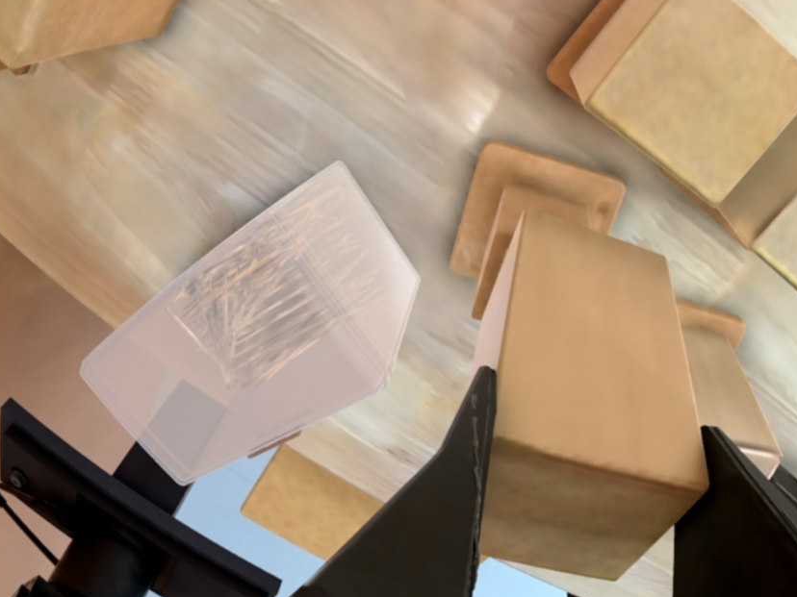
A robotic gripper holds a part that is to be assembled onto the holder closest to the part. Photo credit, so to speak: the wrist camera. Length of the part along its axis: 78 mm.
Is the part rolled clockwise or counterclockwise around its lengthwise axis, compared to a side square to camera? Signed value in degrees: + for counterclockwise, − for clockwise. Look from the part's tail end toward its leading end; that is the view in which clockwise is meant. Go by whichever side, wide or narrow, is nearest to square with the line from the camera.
-20

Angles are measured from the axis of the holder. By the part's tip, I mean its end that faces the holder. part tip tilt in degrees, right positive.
3

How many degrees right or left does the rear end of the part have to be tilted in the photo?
3° right.

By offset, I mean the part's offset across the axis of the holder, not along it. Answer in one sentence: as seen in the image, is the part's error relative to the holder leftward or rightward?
Its error is rightward.

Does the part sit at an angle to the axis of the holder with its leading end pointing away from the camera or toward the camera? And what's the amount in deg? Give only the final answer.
Toward, 9°

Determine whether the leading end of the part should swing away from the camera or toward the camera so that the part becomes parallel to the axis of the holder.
Away

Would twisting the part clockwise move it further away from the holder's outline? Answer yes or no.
Yes

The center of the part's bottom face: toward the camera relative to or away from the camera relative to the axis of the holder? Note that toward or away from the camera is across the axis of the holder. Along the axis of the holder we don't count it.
Toward

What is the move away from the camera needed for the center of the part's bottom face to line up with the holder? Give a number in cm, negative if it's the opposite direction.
+0.3

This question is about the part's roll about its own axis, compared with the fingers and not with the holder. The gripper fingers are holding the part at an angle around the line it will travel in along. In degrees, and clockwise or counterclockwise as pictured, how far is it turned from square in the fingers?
2 degrees, clockwise

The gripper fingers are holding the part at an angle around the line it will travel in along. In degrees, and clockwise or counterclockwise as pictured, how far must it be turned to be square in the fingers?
2 degrees, counterclockwise

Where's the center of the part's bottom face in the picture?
(570, 290)

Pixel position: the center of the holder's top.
(532, 290)

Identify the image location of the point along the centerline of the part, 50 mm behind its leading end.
(567, 419)

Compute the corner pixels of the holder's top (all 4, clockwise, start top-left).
(495, 229), (599, 259), (566, 344), (469, 319)

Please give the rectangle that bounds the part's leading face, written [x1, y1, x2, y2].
[480, 205, 668, 360]

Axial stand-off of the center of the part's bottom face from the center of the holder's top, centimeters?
0.6 cm

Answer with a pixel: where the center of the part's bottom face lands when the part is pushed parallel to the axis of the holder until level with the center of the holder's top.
(569, 280)
